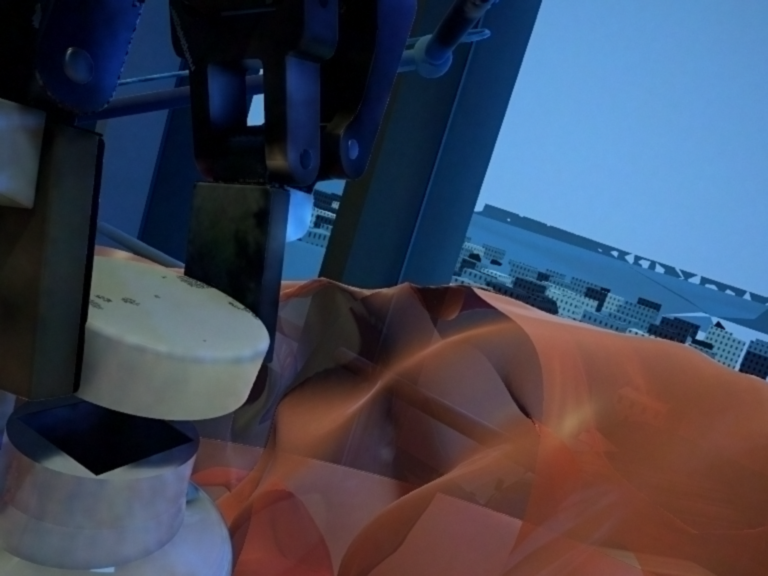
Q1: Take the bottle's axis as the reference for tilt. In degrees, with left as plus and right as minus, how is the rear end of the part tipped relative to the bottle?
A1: -5.2°

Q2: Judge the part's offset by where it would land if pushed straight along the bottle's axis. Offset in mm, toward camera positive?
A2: -3.1 mm

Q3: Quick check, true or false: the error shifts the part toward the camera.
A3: False

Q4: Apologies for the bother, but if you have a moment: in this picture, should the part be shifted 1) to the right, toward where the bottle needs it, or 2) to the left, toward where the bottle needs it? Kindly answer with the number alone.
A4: 2

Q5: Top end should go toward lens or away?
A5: away

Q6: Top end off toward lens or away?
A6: toward

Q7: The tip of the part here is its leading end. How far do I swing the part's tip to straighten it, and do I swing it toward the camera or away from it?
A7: 3.5°, toward the camera
